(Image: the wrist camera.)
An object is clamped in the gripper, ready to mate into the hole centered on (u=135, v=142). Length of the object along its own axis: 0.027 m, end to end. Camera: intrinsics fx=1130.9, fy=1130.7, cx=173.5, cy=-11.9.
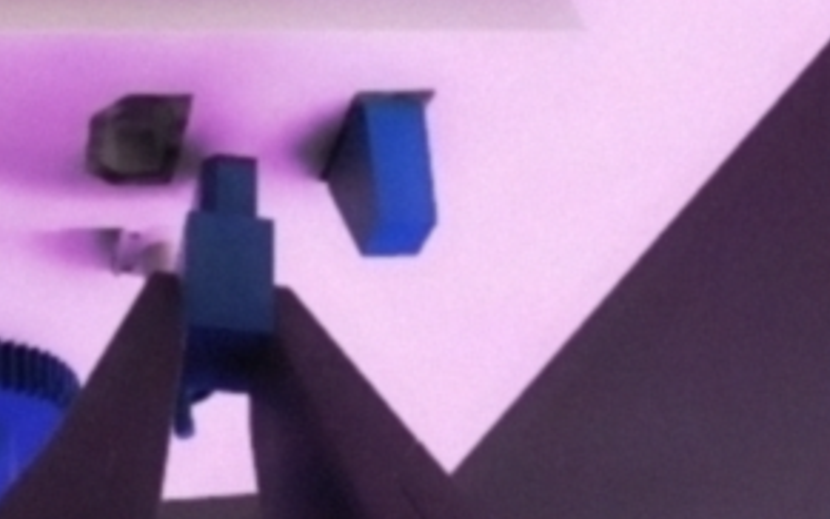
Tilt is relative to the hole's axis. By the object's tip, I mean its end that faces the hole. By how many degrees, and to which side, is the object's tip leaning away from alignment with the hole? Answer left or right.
10 degrees, right

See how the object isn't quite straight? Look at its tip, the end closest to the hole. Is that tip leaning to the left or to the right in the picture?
Right

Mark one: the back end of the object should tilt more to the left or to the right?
right

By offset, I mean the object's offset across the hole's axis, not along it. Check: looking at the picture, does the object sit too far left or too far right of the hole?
Too far right

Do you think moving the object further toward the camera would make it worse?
No
